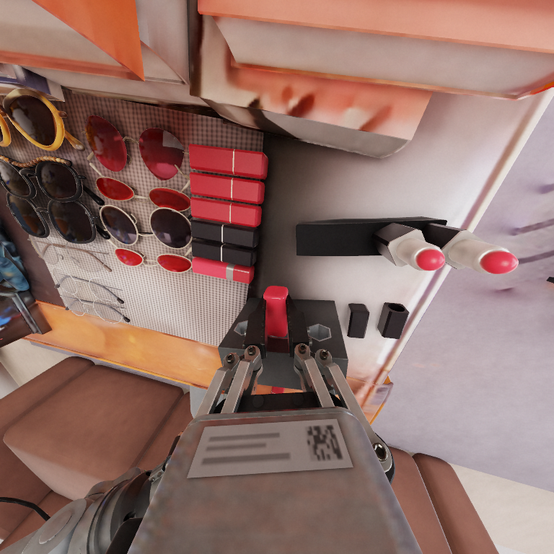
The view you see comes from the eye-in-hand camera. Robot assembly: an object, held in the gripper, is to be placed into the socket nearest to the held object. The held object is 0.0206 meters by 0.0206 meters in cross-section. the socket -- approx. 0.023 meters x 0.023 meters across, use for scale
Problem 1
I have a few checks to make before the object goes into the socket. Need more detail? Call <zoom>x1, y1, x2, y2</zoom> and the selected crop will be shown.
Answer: <zoom>220, 270, 320, 370</zoom>
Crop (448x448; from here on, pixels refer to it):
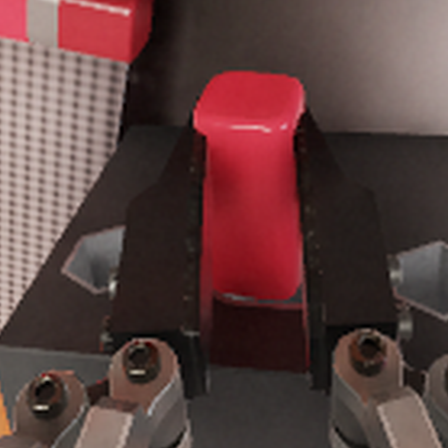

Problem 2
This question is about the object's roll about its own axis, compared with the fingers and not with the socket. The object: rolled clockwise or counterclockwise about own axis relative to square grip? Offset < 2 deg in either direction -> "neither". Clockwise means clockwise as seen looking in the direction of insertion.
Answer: clockwise

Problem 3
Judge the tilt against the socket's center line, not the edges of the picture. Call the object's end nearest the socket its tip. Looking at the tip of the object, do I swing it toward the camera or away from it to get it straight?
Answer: Toward

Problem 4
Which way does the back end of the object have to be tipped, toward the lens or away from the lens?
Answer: Away from the lens

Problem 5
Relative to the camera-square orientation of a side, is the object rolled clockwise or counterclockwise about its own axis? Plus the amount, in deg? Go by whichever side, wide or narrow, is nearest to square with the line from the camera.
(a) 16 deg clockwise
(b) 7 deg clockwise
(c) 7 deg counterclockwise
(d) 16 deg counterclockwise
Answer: a

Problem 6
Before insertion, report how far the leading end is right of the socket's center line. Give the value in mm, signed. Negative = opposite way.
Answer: -3

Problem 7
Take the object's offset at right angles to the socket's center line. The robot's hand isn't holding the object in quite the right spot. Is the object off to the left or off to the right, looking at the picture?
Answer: It's off to the left.
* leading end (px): [259, 264]
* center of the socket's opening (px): [272, 266]
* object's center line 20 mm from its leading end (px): [255, 195]
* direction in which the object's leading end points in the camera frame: [0.05, 0.89, 0.46]
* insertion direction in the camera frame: [0.07, 0.92, 0.39]
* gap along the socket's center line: 1 mm
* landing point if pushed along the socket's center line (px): [259, 268]
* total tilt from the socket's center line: 4 deg
